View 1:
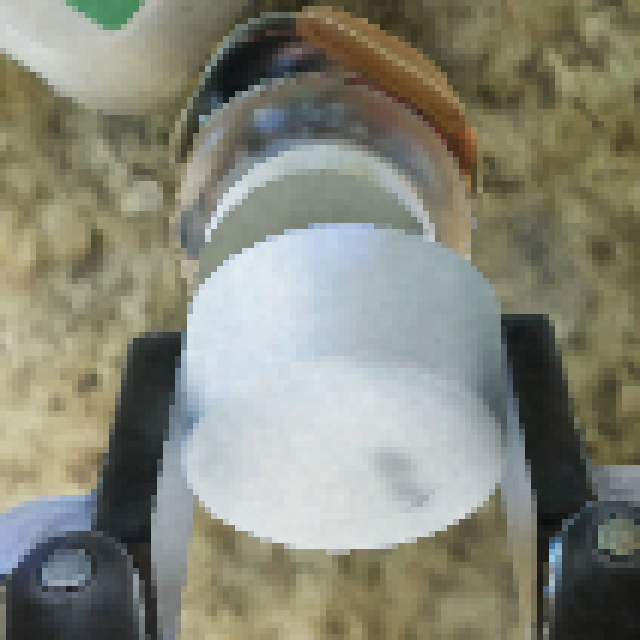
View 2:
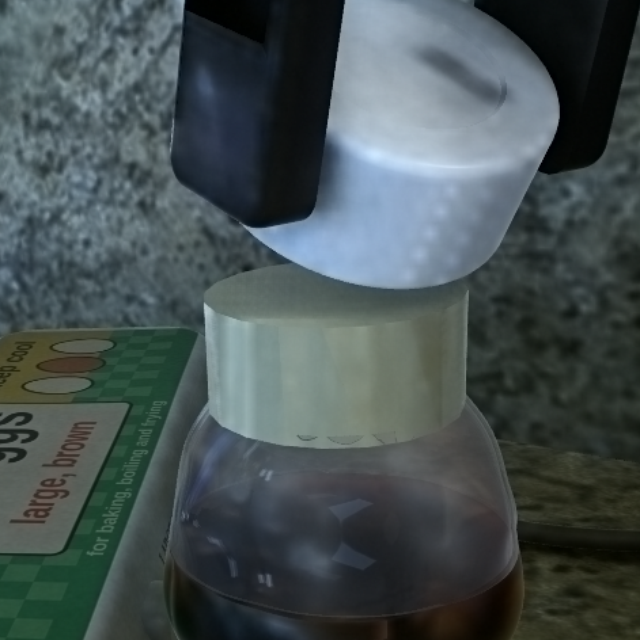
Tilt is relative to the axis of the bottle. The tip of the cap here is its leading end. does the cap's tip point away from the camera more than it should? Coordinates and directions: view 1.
no

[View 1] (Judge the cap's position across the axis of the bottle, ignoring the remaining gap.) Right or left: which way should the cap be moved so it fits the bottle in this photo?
left

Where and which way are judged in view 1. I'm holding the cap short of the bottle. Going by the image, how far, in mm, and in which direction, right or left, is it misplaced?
4.1 mm, right

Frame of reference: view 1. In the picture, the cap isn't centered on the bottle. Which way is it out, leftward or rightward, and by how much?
Rightward, 4.1 mm
